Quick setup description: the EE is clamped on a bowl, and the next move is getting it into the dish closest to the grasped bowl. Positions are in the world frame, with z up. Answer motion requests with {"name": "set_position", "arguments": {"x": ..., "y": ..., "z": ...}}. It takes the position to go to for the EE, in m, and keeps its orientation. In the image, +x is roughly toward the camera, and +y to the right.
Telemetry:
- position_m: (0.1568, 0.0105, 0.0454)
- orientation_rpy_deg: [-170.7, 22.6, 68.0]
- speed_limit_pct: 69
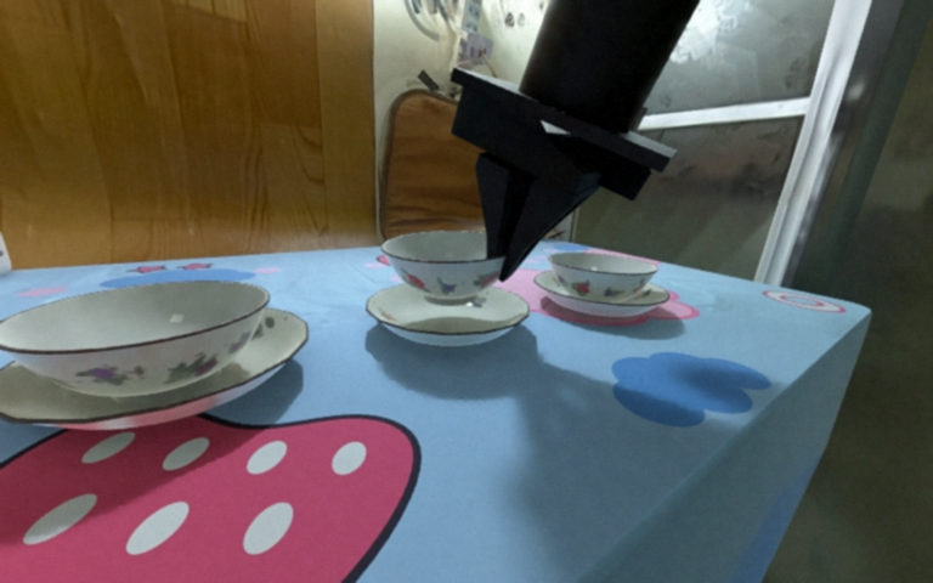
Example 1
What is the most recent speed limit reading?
69%
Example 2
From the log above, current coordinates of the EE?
(0.1568, 0.0105, 0.0454)
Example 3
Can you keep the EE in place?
{"name": "set_position", "arguments": {"x": 0.1568, "y": 0.0105, "z": 0.0454}}
